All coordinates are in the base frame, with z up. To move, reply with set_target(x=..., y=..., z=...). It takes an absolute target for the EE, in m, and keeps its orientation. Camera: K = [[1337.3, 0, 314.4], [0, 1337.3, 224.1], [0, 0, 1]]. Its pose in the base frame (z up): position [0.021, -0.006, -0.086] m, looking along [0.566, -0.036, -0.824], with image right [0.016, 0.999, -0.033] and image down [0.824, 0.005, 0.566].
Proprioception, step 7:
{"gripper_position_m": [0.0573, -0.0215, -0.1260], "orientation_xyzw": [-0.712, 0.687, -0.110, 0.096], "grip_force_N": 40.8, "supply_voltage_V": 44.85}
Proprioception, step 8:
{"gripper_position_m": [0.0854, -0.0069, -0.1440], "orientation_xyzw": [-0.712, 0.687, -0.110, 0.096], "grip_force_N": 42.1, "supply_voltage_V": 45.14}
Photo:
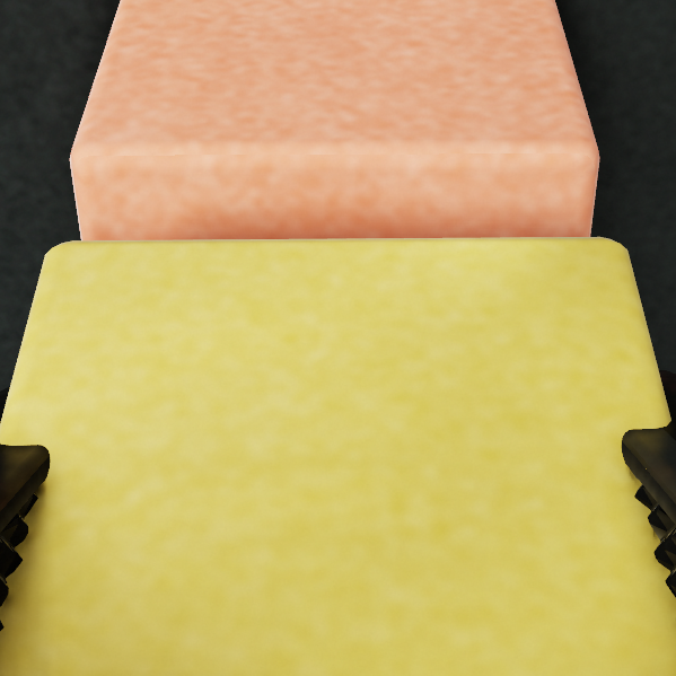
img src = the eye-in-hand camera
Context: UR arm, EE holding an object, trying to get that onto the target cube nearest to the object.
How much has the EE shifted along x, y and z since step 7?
[0.0281, 0.0146, -0.0180]
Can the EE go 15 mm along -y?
set_target(x=0.0854, y=-0.0219, z=-0.1440)
